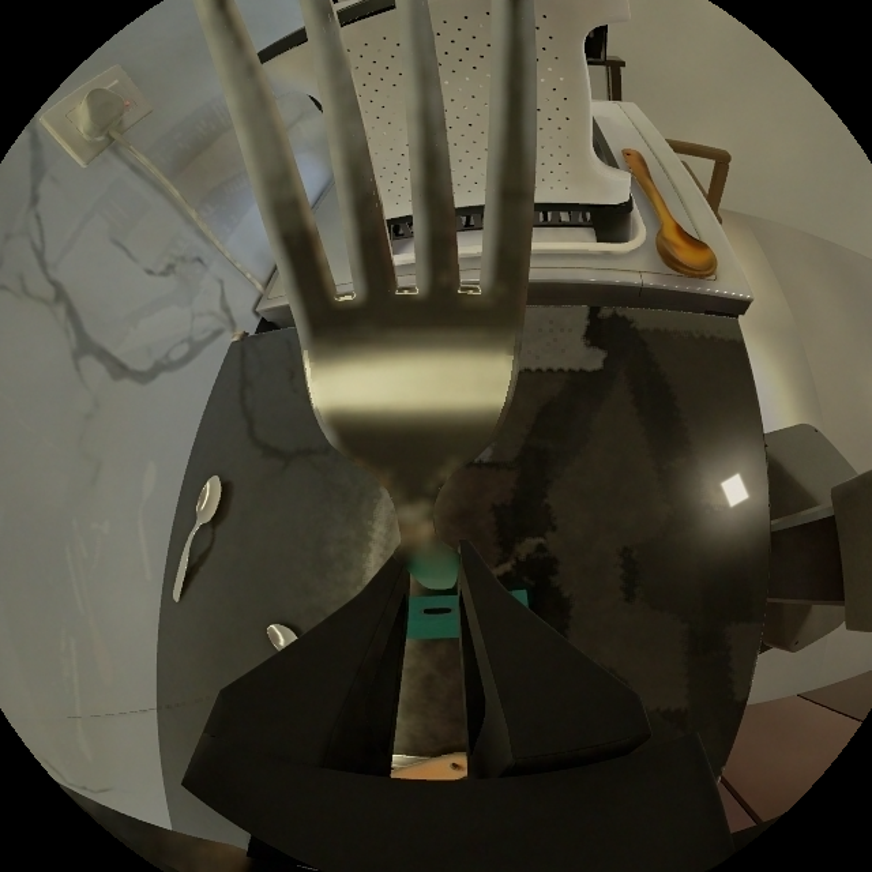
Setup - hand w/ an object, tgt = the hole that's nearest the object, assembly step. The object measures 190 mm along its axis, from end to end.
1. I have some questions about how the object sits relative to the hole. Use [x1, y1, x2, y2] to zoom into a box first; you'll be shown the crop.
[390, 510, 550, 670]
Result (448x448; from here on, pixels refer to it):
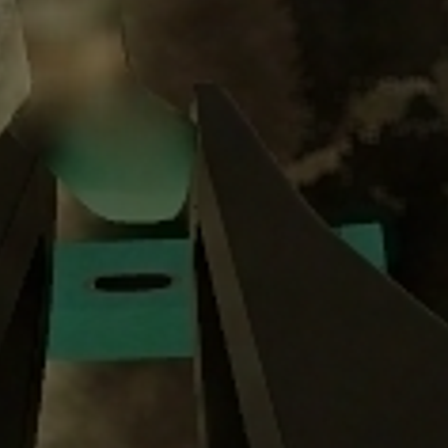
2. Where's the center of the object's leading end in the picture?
[140, 218]
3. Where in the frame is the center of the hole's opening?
[131, 283]
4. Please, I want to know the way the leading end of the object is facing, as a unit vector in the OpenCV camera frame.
[0.05, 0.52, 0.85]
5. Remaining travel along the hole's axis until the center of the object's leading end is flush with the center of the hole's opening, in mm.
32 mm
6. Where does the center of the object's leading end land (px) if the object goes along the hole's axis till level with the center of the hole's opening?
[157, 281]
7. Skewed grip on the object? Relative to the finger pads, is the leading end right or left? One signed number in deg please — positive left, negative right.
-2
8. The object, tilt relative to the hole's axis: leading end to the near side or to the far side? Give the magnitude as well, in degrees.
17° to the far side
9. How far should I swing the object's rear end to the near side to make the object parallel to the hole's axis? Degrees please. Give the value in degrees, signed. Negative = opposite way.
-17
